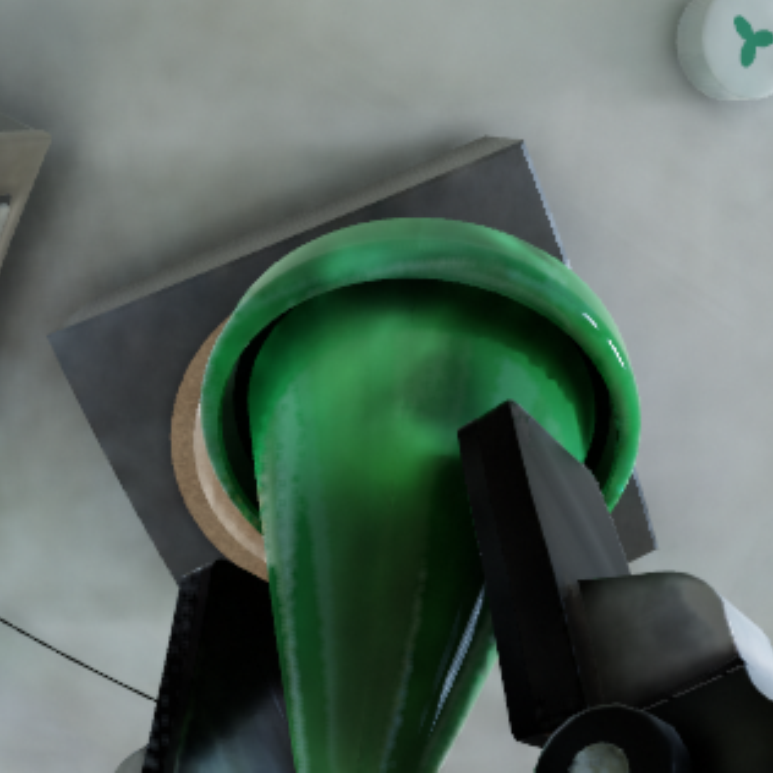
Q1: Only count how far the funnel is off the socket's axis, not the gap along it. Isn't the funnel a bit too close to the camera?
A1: Yes
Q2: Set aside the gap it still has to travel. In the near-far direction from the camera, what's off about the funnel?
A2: It's too near the camera.
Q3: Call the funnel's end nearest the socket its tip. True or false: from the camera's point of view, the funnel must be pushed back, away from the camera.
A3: True
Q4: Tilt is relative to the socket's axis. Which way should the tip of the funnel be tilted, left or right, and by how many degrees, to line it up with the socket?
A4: Left, 13 degrees
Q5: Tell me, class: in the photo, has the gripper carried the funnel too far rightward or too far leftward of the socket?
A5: It has carried it too far rightward.
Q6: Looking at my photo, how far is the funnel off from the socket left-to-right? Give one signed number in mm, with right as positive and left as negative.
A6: +13.0 mm
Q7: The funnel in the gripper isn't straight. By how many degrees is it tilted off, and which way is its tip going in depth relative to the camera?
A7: 13°, tip toward the camera
